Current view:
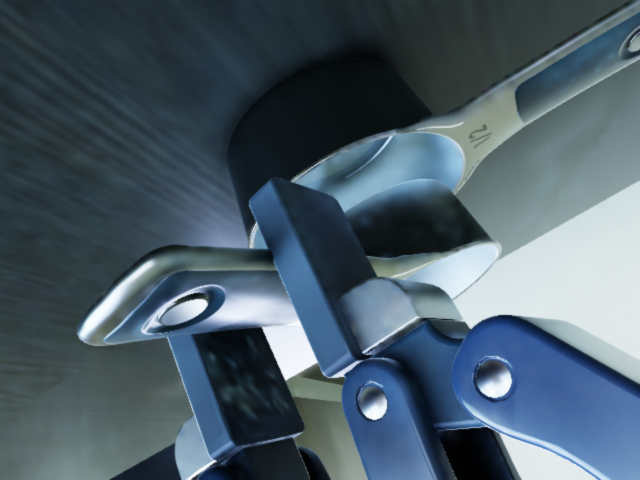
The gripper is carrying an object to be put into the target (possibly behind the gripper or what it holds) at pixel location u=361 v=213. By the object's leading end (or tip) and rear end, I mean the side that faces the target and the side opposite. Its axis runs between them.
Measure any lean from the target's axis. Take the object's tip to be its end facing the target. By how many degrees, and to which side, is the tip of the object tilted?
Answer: 4° to the left

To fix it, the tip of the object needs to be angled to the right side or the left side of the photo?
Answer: It needs to be angled to the right side.

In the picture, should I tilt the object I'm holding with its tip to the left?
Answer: No

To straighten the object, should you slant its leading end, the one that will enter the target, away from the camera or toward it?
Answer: away

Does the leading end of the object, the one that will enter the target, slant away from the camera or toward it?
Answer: toward

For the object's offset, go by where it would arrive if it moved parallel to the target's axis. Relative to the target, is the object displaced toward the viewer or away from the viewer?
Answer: Away from the viewer

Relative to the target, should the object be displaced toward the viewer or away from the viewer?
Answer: Toward the viewer
